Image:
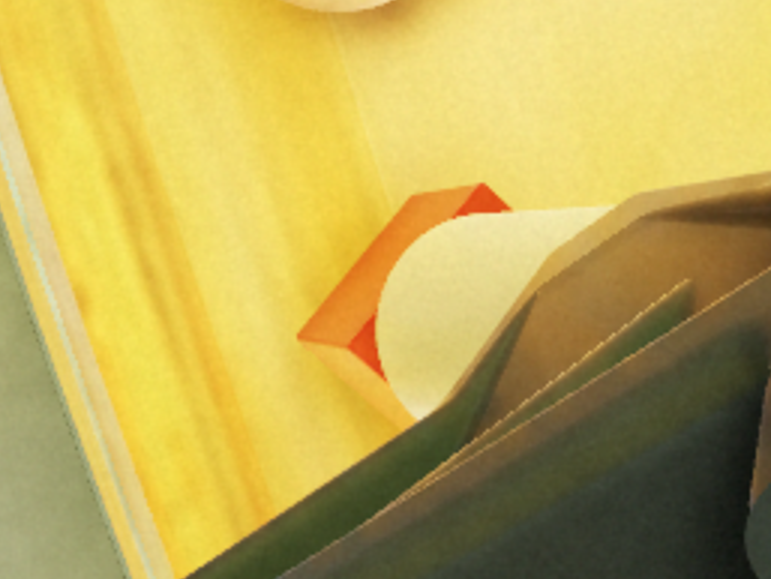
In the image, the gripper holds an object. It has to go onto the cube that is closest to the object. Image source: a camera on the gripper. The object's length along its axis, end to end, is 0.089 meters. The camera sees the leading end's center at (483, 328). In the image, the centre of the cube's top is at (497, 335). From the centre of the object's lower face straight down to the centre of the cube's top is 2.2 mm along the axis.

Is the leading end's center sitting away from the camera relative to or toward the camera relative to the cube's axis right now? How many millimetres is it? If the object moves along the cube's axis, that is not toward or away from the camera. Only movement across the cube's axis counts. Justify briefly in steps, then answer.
Leading end at (483, 328), cube at (497, 335)
Gap along the axis ≈ 2.2 mm
Pushed straight on, it lands at (477, 327)
Its miss has a component of 21.1 px toward the camera
Scale that way ≈ 7.31 px/mm
Offset = 21.1 / 7.31 = 2.9 mm
So: toward, 2.9 mm
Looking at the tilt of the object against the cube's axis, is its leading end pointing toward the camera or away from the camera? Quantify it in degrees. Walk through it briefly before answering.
Leading end at (483, 328)
10 mm back along its center line: (512, 332)
If it were straight, that would be at (512, 330)
The difference has a component of 0.5 px away from the camera
At about 7.73 px/mm, that's 0.5 / 7.73 = 0.1 mm
Its rear end leans asin(0.1 / 10) = 1° that way, so its leading end points toward the camera
So: toward, 1°
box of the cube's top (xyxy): [345, 178, 638, 490]
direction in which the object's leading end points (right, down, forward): [-0.34, -0.09, 0.94]
